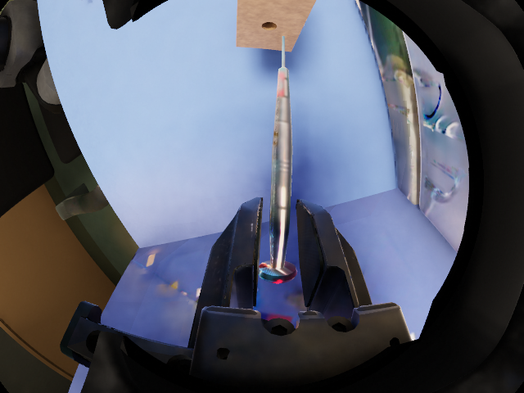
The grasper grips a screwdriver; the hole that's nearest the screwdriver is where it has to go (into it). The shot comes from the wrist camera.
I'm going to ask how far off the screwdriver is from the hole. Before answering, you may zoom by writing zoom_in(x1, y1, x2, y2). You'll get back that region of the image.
zoom_in(230, 0, 330, 100)
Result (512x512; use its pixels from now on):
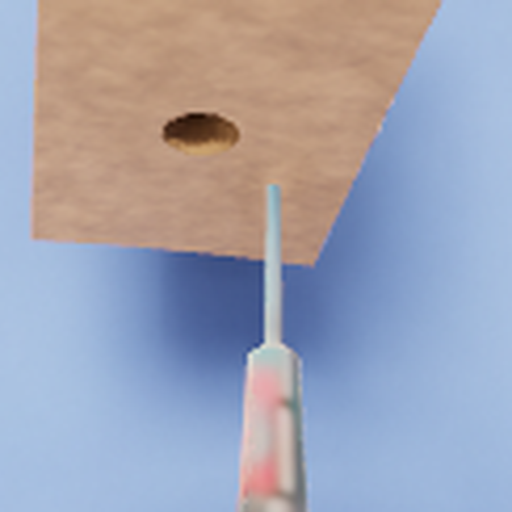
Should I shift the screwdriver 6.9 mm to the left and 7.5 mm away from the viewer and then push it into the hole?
No. That move goes the wrong way. Tilt the screwdriver's back end 5° toward the viewer, pivoting on its leading end. Move the screwdriver 6.9 mm to the left and 7.5 mm toward the viewer. Then guide it straight in.
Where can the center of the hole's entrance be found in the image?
(200, 134)
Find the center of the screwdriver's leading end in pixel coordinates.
(273, 187)
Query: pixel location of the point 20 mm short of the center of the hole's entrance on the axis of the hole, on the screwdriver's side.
(194, 305)
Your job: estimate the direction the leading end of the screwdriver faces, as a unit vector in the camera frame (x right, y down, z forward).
[0.02, -0.99, -0.17]
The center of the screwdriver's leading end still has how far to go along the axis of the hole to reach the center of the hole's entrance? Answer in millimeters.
0.8 mm
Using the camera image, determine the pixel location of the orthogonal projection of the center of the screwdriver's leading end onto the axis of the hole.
(200, 140)
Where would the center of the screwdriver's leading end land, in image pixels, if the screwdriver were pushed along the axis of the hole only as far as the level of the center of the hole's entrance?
(273, 181)
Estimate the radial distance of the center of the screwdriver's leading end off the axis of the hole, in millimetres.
10.2
